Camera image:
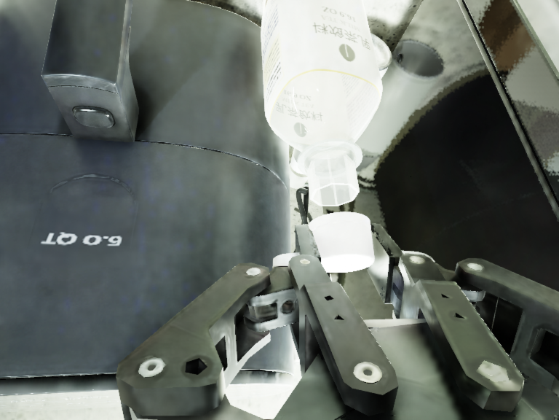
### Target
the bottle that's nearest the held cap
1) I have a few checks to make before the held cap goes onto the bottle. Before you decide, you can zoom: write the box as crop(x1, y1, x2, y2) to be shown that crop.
crop(260, 160, 410, 310)
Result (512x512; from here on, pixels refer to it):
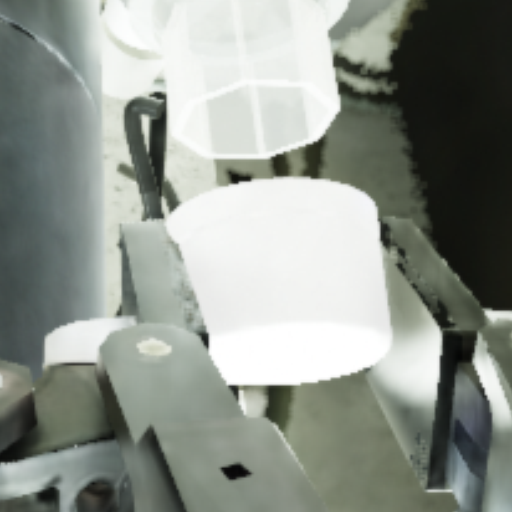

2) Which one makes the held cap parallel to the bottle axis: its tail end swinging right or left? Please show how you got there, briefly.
Leading end at (269,221)
10 mm back along its center line: (276,289)
If it were straight, that would be at (278,288)
The difference has a component of 2.0 px left
At about 7.46 px/mm, that's 2.0 / 7.46 = 0.3 mm
Its tail end leans asin(0.3 / 10) = 2° that way, so its leading end points right
Final answer: Right

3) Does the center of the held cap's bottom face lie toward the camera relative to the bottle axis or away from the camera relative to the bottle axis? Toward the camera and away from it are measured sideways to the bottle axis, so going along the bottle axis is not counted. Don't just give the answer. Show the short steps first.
Leading end at (269,221), bottle at (254,122)
Gap along the axis ≈ 13.8 mm
Pushed straight on, it lands at (257,135)
Its miss has a component of 13.4 px away from the camera
Scale that way ≈ 3.31 px/mm
Offset = 13.4 / 3.31 = 4.0 mm
Final answer: Away

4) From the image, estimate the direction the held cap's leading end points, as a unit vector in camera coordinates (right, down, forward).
[-0.02, -0.90, 0.43]
